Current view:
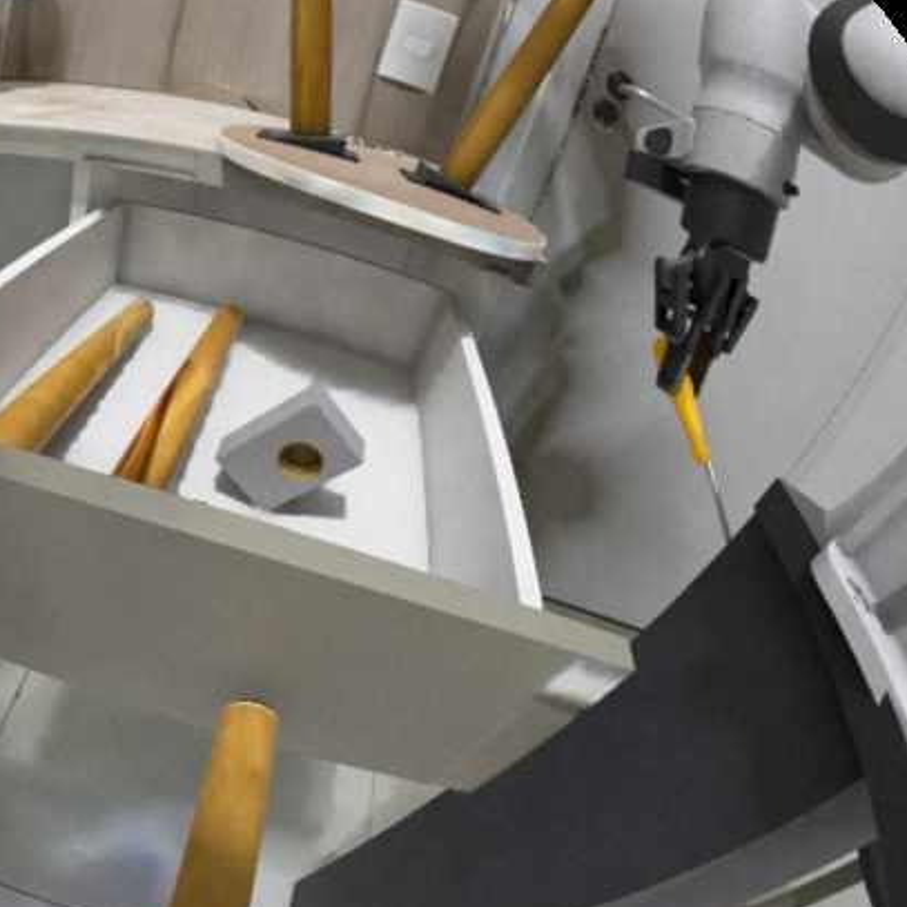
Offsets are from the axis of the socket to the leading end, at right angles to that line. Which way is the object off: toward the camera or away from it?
Away from the camera, 12.7 mm.

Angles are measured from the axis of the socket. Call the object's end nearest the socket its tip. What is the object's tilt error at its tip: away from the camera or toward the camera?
The tip is off by 6° away from the camera.

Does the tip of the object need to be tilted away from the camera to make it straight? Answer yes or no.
no
